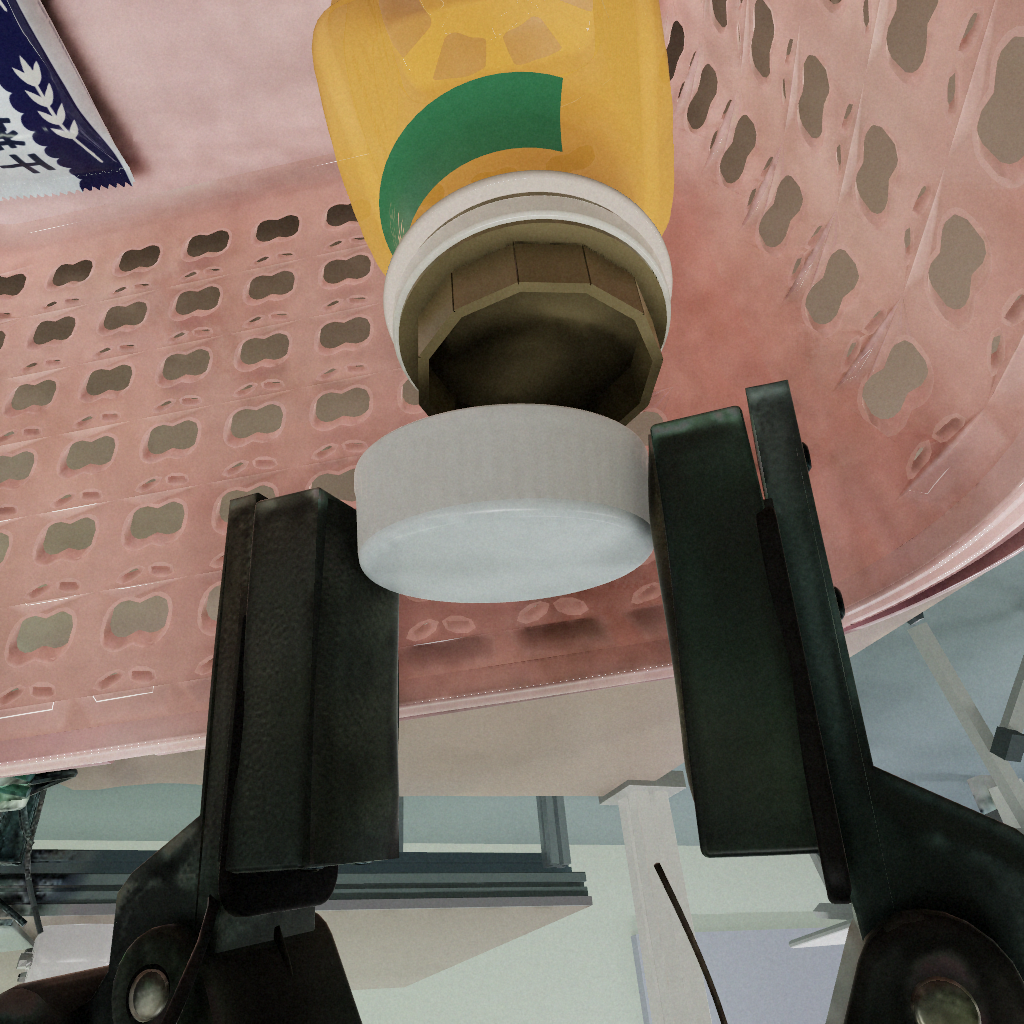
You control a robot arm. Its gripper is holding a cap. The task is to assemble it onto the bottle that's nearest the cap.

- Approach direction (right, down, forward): [-0.08, -0.81, 0.59]
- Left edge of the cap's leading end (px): x=358, y=488
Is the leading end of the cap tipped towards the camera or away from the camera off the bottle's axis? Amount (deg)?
Towards, 14 degrees
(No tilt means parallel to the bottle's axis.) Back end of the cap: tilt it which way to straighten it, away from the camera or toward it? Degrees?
Toward the camera, 14°
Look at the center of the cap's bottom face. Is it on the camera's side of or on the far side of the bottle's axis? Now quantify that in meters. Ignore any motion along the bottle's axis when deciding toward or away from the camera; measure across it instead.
Far side, 0.006 m
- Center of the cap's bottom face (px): x=502, y=474
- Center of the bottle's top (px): x=539, y=382
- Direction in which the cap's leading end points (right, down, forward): [-0.07, -0.93, 0.37]
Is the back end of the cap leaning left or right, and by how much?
Left, 2°
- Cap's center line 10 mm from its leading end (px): x=507, y=545
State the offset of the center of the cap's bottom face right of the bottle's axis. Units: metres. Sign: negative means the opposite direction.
-0.006
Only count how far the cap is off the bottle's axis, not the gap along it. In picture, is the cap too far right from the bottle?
No
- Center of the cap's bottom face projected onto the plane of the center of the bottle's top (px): x=497, y=419
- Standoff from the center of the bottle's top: 0.010 m
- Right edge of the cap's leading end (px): x=647, y=461
